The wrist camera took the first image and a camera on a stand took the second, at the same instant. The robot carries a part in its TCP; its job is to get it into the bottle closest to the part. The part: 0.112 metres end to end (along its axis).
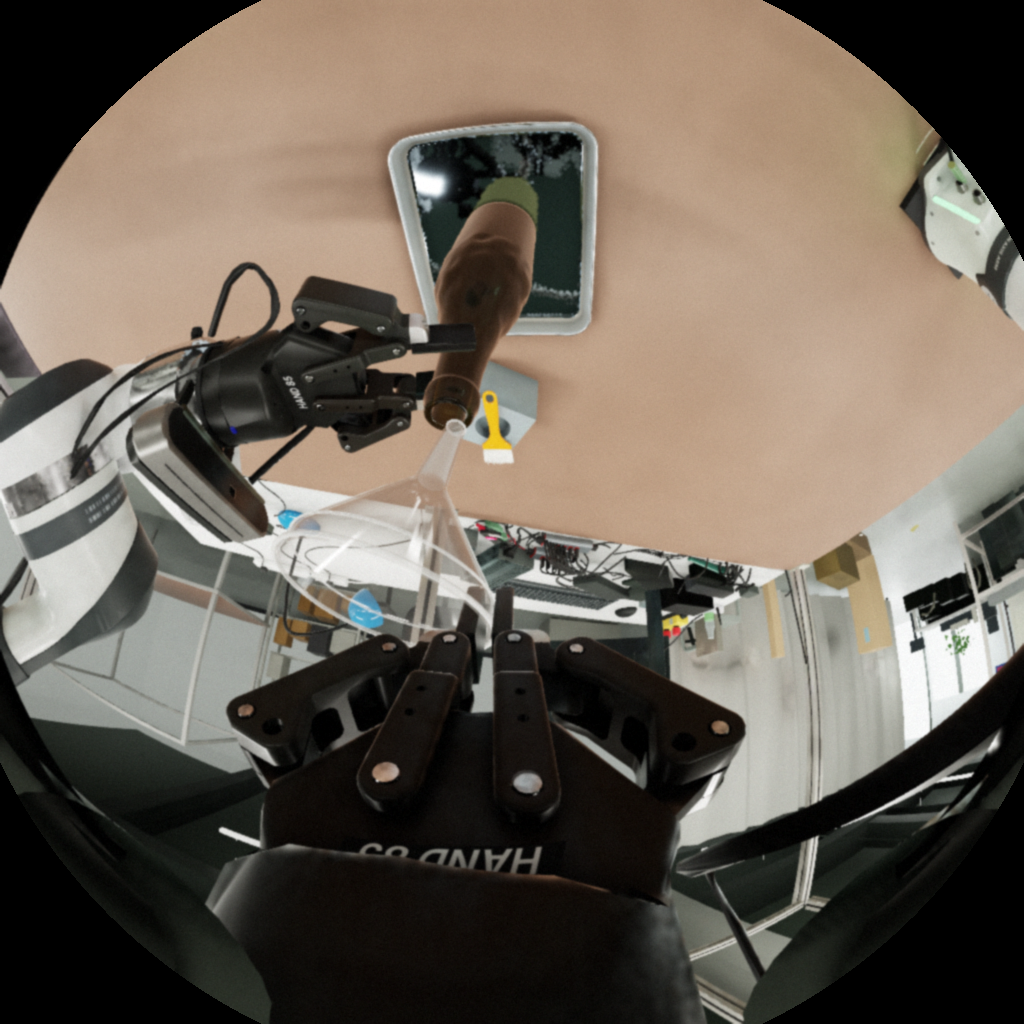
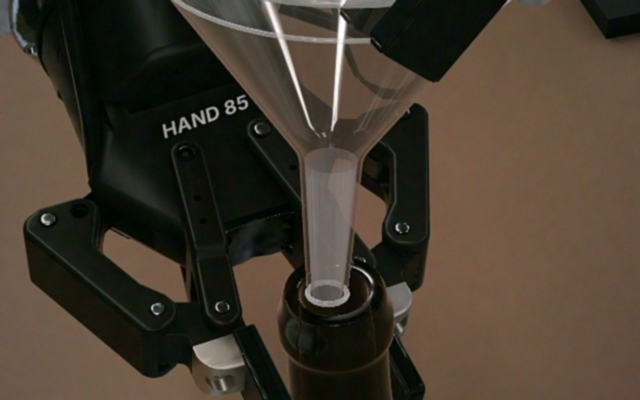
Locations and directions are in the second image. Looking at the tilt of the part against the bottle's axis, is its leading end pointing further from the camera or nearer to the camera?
nearer

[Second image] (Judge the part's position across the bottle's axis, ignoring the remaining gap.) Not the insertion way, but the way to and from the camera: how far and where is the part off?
7 mm too close to the camera

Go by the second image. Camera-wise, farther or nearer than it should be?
Nearer

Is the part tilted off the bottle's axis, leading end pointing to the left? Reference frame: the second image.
yes

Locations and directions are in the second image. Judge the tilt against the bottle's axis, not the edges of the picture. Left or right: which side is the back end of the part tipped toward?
Right
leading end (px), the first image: [456, 426]
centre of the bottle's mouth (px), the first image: [448, 416]
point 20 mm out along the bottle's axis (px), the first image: [441, 443]
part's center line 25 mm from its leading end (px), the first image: [442, 457]
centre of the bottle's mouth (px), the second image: [333, 289]
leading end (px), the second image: [327, 295]
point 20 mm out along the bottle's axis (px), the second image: [331, 236]
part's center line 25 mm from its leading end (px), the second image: [329, 217]
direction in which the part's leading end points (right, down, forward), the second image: [-0.02, 0.86, 0.51]
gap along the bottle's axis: 4 mm
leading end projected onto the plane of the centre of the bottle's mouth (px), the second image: [327, 306]
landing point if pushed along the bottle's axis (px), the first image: [457, 421]

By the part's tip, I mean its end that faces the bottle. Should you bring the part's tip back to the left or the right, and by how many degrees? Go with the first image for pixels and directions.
The left, 10°

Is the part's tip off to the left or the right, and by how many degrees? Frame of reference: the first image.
The right, 10°
